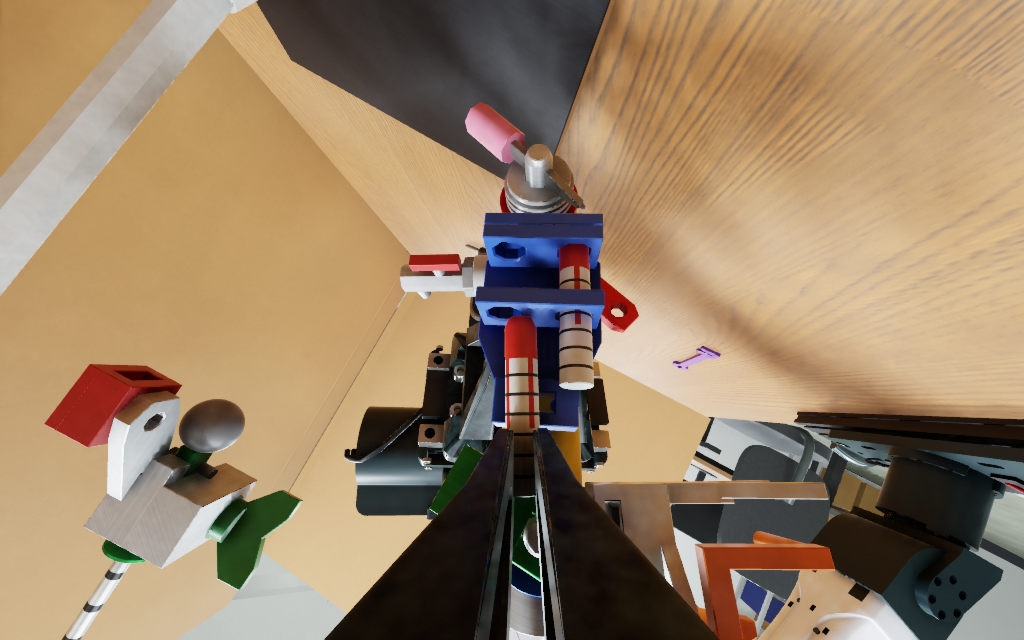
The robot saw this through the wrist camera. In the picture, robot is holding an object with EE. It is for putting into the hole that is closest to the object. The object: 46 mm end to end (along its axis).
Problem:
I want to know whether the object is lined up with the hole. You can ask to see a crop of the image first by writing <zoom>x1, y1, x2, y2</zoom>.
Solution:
<zoom>440, 270, 630, 460</zoom>
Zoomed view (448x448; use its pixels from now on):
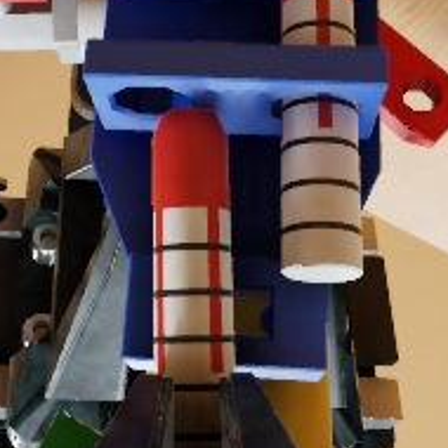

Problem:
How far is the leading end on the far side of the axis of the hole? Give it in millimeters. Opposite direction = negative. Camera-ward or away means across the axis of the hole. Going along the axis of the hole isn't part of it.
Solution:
-2.0

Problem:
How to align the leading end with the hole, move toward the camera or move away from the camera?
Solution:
Away

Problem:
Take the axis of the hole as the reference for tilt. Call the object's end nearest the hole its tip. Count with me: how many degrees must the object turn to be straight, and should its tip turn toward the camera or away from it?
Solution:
6.5 degrees, away from the camera.

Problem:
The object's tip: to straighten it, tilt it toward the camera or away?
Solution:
Away, by 6.5°.

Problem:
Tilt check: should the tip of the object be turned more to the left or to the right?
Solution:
right
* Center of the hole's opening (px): (152,103)
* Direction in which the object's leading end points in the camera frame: [-0.01, -0.97, 0.26]
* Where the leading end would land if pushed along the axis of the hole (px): (190,99)
